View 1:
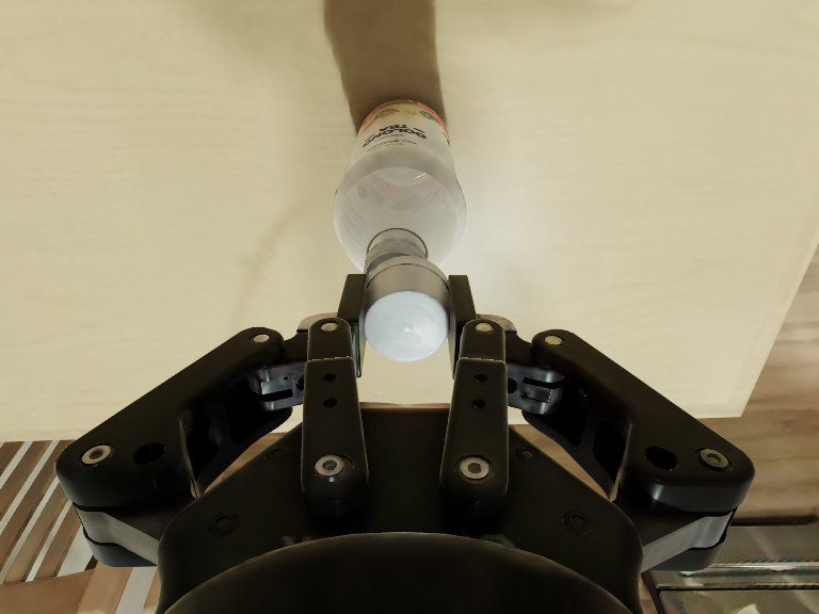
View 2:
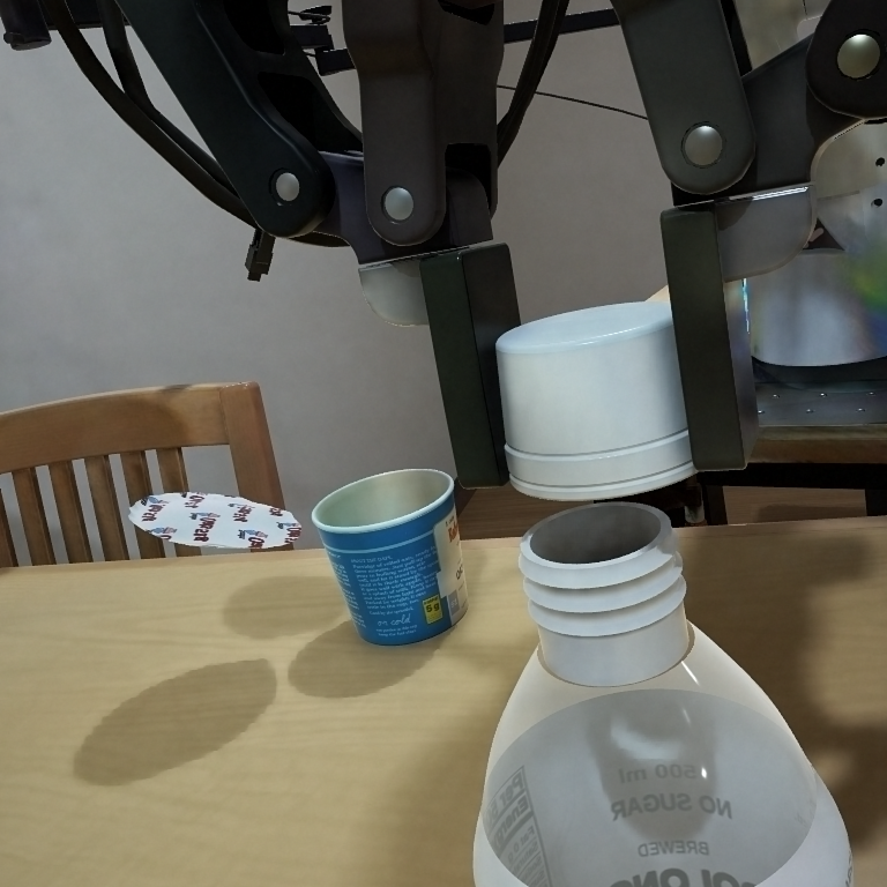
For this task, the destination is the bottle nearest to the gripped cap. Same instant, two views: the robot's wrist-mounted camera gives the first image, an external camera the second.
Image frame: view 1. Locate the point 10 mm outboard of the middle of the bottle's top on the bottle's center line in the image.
[395, 293]
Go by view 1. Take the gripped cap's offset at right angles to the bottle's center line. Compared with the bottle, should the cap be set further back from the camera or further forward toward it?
Further back
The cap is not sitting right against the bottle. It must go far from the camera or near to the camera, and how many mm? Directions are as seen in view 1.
Far from the camera, by 0.7 mm.
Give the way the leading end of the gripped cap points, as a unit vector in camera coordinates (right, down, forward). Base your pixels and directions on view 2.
[0.20, 0.95, 0.26]
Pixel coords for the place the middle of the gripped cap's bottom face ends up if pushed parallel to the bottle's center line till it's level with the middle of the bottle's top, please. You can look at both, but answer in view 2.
[622, 530]
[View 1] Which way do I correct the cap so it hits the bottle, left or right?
left
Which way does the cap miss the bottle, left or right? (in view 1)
right
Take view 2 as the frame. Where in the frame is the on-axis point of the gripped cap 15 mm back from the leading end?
[596, 373]
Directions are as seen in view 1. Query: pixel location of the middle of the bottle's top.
[395, 280]
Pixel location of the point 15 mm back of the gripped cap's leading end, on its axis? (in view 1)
[406, 315]
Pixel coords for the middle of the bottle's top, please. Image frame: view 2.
[594, 533]
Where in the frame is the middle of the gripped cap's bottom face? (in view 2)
[611, 464]
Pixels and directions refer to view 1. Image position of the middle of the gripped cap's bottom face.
[407, 295]
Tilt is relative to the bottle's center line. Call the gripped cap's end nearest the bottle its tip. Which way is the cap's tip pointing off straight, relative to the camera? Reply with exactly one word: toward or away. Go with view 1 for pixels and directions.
away
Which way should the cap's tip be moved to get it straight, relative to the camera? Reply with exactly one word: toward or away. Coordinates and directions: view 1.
toward
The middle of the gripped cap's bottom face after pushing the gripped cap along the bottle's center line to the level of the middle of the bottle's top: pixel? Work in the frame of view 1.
[407, 279]
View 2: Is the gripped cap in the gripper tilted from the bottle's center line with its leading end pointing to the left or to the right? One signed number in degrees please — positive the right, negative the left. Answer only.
-1
